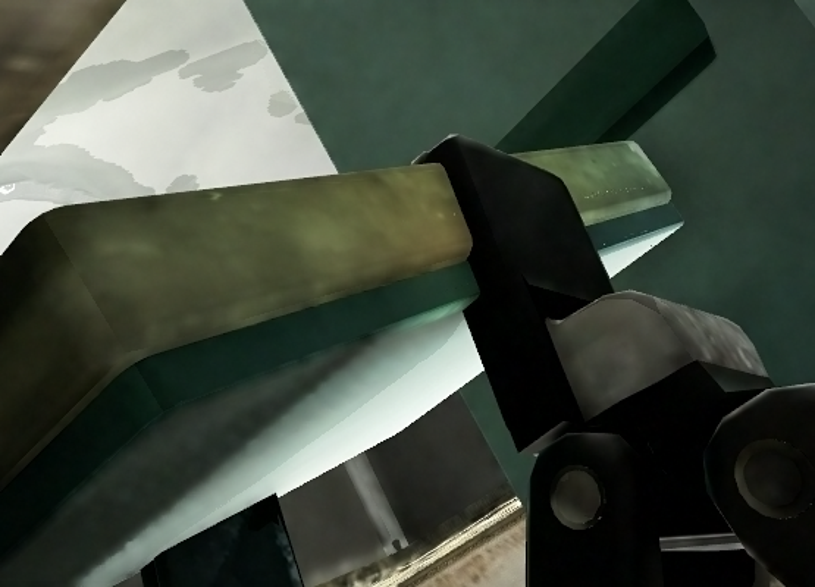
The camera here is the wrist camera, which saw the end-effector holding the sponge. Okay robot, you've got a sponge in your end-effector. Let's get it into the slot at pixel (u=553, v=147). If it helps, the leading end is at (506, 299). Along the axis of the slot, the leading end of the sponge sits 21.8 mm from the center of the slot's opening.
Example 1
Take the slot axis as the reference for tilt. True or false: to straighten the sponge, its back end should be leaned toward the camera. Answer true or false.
false

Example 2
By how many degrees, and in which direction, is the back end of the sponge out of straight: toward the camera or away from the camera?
10.2°, toward the camera

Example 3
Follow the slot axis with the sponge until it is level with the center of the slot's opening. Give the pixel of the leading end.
(572, 286)

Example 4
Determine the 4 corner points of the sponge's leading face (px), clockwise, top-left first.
(355, 364), (635, 137), (693, 218), (399, 433)

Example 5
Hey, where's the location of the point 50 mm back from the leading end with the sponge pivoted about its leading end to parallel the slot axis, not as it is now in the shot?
(295, 339)

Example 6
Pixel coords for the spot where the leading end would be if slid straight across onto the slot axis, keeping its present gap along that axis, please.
(484, 147)

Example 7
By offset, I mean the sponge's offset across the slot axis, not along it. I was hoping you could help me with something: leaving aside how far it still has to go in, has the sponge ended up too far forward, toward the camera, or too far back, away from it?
forward

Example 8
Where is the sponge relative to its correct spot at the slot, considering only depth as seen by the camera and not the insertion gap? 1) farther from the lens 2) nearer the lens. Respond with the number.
2

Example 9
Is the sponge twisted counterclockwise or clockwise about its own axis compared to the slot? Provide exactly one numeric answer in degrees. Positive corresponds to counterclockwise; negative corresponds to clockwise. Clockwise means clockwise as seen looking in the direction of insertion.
-1.1
